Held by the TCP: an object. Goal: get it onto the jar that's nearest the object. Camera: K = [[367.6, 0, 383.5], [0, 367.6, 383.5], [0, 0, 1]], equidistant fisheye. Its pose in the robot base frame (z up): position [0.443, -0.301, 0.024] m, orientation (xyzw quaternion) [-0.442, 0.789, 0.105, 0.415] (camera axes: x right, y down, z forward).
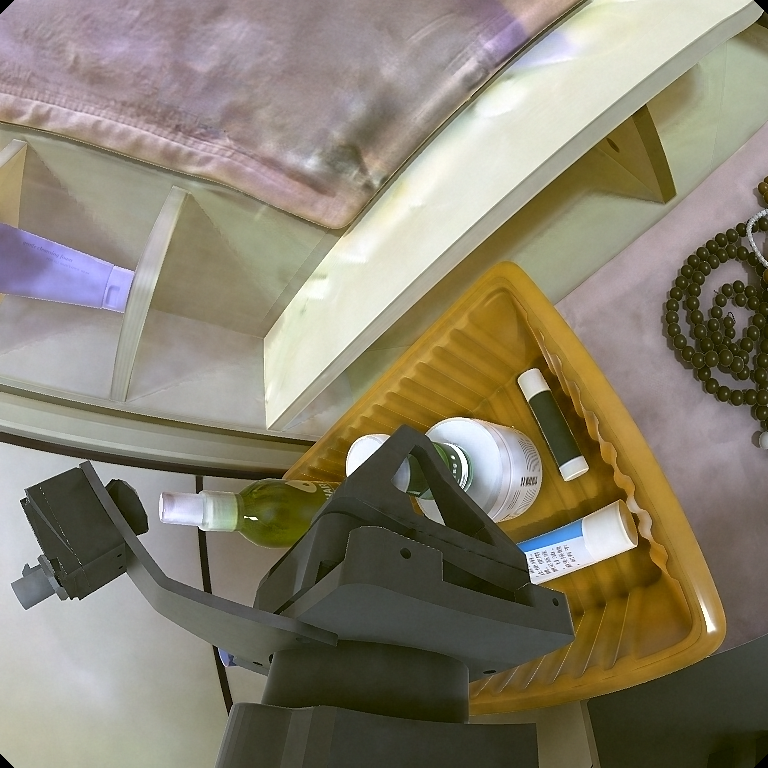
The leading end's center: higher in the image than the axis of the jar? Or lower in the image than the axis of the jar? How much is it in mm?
0 mm
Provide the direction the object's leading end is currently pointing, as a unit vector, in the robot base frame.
[0.14, -0.03, -0.99]
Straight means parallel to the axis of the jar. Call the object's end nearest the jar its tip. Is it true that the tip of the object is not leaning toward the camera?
Yes
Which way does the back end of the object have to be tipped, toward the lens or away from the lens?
Away from the lens
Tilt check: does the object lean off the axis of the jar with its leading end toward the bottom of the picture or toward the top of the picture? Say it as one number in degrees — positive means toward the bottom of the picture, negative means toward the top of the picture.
-8
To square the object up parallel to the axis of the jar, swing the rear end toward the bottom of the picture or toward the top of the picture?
up
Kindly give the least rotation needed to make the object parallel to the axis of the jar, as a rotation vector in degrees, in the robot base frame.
[2, 8, 0]
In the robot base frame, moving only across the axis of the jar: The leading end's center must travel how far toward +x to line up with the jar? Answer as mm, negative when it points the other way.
0
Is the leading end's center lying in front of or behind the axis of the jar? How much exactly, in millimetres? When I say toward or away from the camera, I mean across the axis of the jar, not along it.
2 mm behind
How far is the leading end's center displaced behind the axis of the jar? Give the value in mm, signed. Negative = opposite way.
2
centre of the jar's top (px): [414, 470]
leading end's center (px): [383, 469]
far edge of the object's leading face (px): [360, 468]
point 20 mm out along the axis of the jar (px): [383, 468]
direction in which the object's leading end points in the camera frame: [0.72, 0.07, 0.69]
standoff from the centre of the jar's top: 18 mm
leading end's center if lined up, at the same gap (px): [386, 468]
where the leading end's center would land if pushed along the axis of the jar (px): [412, 471]
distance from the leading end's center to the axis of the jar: 2 mm
